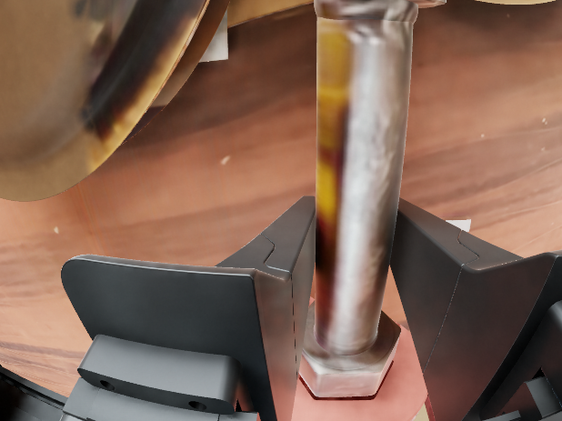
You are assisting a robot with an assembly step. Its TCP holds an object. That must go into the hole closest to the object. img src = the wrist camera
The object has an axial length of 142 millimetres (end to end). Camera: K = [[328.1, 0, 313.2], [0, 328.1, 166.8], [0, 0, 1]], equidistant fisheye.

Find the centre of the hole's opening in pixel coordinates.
(341, 362)

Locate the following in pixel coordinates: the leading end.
(342, 359)

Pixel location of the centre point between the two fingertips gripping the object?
(343, 210)

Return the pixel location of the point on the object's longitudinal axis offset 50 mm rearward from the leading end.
(351, 269)

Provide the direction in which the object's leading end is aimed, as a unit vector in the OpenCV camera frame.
[0.00, 0.93, 0.37]

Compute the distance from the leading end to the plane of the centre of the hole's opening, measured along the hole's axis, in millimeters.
2 mm

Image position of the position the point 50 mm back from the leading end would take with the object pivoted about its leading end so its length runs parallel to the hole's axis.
(360, 263)

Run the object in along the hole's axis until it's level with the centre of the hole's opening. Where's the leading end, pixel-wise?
(341, 362)

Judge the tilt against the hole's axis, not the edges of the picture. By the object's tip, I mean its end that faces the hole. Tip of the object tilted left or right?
Right

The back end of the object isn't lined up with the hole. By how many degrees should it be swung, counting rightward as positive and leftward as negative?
+2.8°

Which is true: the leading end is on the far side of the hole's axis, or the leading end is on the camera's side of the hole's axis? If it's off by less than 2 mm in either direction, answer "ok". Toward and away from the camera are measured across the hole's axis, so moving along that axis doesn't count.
ok

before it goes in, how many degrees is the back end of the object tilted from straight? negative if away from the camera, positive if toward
+4.5°

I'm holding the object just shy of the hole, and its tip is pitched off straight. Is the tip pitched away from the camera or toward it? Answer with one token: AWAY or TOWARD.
AWAY
